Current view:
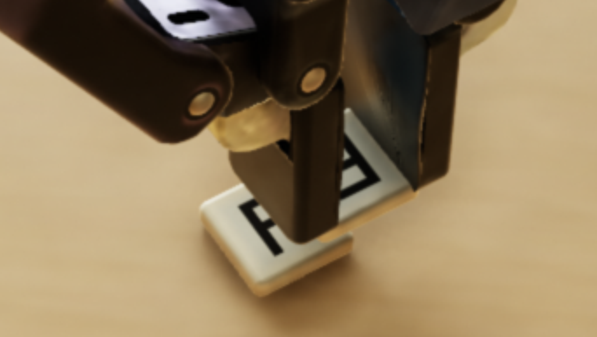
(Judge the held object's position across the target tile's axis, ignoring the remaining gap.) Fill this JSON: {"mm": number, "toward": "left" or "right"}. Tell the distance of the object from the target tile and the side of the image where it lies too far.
{"mm": 9.2, "toward": "right"}
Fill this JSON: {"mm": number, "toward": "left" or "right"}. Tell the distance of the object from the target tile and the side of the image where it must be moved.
{"mm": 9.2, "toward": "left"}
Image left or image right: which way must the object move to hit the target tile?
Image left
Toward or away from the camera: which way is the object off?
Away from the camera
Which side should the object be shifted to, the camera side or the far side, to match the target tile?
The camera side, 4.2 mm.
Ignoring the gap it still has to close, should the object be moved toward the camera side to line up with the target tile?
Yes
